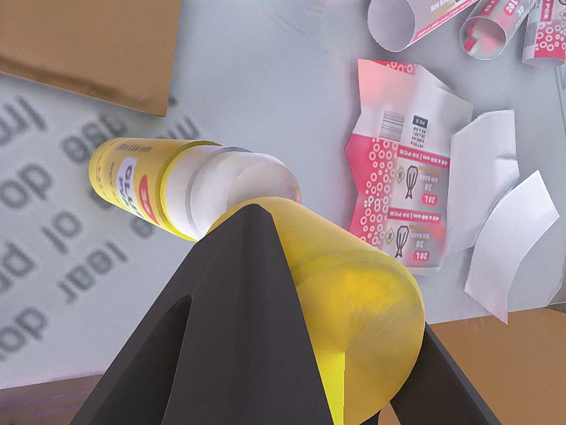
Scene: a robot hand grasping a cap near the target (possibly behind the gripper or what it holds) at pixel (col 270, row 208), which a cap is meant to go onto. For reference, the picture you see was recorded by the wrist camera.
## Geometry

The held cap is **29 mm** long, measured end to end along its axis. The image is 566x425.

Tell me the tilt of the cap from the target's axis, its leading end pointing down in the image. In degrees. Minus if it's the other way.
-10
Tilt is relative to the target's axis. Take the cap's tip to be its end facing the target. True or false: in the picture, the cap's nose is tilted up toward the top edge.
True
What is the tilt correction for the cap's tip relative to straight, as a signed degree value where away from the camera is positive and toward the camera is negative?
-11°
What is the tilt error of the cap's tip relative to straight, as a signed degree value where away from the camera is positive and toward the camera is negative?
+11°
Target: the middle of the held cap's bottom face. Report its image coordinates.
[264, 265]
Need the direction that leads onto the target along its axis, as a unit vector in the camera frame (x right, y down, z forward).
[-0.59, -0.15, 0.79]
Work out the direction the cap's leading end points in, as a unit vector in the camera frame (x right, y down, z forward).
[-0.37, -0.25, 0.89]
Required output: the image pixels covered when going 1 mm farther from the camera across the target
4.2
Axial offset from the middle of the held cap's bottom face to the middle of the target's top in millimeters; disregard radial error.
4 mm
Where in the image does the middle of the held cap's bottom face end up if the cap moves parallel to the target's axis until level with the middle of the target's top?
[253, 260]
